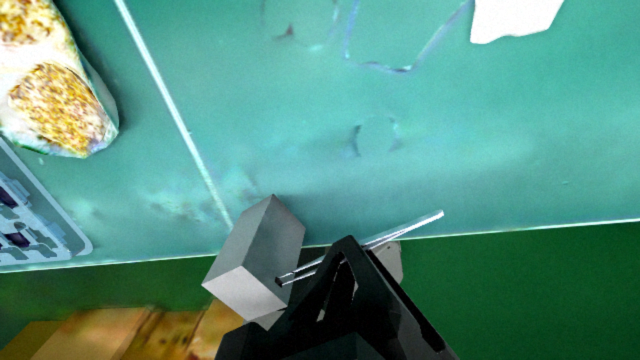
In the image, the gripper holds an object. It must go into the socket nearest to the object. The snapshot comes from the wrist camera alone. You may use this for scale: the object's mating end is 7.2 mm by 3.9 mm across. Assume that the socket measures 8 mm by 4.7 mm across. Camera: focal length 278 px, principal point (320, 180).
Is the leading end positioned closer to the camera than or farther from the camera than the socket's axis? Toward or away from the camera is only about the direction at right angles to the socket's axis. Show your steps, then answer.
Leading end at (280, 281), socket at (278, 282)
Gap along the axis ≈ 3.0 mm
Pushed straight in, it lands at (277, 282)
Its miss has a component of 1.7 px closer to the camera
Scale that way ≈ 0.94 px/mm
Offset = 1.7 / 0.94 = 1.8 mm
Answer: closer
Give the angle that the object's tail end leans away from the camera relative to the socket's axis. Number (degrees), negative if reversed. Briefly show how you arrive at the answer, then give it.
If it were straight, the object would be seen about 51° from end-on
It's seen about 53° from end-on
Its tail end leans 53 - 51 = 2° farther from the camera, so its leading end points closer to the camera
Answer: +2
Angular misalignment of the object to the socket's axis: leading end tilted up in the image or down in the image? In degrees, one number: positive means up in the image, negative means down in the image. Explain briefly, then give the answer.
Leading end at (280, 281)
50 mm back along its center line: (341, 255)
If it were straight, that would be at (340, 256)
The difference has a component of 0.8 px up in the image
At about 1.68 px/mm, that's 0.8 / 1.68 = 0.5 mm
Its tail end leans asin(0.5 / 50) = 1° that way, so its leading end points down in the image
Answer: -1
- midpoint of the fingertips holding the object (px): (349, 243)
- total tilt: 1°
